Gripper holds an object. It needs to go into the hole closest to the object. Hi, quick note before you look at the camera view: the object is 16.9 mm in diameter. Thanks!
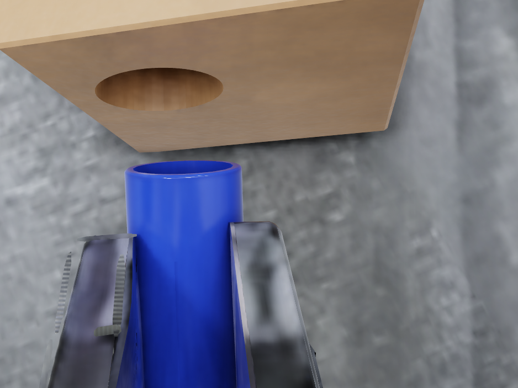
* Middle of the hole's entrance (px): (159, 91)
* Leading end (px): (182, 166)
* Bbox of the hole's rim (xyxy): [95, 67, 222, 110]
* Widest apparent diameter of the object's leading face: 118 px
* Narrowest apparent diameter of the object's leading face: 15 px
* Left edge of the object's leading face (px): (124, 169)
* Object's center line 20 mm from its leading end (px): (188, 302)
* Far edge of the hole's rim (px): (160, 110)
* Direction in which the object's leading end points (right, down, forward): [-0.04, -1.00, -0.06]
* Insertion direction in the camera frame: [-0.03, -0.96, 0.28]
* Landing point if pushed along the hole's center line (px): (179, 72)
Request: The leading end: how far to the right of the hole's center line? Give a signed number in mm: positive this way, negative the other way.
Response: +3.2
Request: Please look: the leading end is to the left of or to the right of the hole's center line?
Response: Right
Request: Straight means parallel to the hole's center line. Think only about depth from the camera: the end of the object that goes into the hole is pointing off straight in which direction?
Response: Toward the camera
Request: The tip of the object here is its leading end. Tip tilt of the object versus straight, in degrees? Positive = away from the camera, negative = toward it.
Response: -19.8°
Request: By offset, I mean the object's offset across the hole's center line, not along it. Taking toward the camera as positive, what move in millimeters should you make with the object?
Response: -8.4 mm
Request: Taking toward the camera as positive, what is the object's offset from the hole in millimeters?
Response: 8.4 mm
